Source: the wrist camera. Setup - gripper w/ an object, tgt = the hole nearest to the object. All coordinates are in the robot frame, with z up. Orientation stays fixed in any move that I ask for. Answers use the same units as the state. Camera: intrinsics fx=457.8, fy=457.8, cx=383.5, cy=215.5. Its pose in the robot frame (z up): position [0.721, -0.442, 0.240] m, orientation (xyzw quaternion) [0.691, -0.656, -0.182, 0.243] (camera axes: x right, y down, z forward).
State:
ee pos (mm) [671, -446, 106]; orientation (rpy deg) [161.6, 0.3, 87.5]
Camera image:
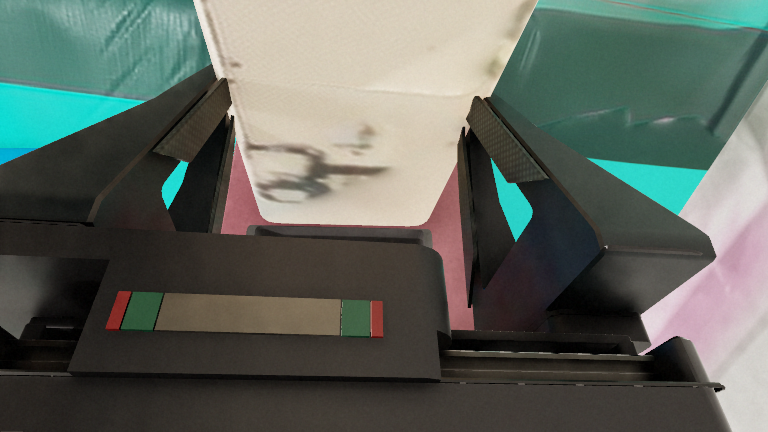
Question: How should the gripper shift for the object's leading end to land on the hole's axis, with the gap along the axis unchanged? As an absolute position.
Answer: [669, -444, 110]
